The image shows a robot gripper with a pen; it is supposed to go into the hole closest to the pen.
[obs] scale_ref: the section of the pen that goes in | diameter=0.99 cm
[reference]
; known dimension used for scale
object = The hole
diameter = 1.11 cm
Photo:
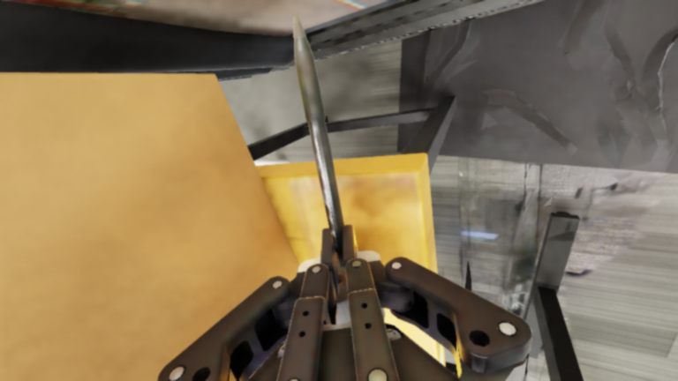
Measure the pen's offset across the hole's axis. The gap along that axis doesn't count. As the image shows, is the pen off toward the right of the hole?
Yes
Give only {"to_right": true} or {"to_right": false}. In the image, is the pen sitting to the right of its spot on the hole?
{"to_right": true}
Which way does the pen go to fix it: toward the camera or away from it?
Away from the camera, 4.7 mm.
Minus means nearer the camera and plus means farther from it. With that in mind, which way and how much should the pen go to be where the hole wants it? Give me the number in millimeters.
+4.7 mm
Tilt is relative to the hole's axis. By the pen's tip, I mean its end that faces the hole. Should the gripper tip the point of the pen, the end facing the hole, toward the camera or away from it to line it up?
Toward the camera
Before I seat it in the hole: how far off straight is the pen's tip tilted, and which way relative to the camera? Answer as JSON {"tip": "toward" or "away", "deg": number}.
{"tip": "away", "deg": 4.0}
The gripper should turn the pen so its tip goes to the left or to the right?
So the tip goes to the right.
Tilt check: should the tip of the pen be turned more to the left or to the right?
right
